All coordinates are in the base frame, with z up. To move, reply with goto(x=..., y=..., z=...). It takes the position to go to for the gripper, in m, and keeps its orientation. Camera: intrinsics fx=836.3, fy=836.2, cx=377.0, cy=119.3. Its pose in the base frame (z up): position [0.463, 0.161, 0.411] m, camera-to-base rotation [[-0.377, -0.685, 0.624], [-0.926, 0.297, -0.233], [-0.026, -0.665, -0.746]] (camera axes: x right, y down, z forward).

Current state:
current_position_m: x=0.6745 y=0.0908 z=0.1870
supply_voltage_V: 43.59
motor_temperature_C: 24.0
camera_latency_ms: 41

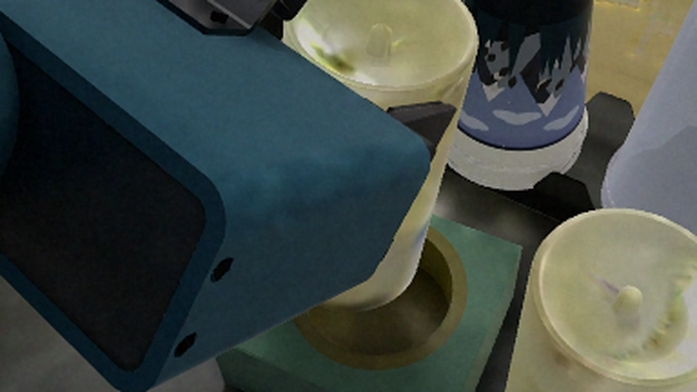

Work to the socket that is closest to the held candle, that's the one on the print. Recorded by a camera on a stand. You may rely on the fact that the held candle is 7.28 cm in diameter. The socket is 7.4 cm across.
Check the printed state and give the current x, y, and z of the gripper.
x=0.6745 y=0.0908 z=0.1870

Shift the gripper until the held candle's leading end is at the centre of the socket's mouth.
goto(x=0.6541, y=0.0824, z=0.1788)
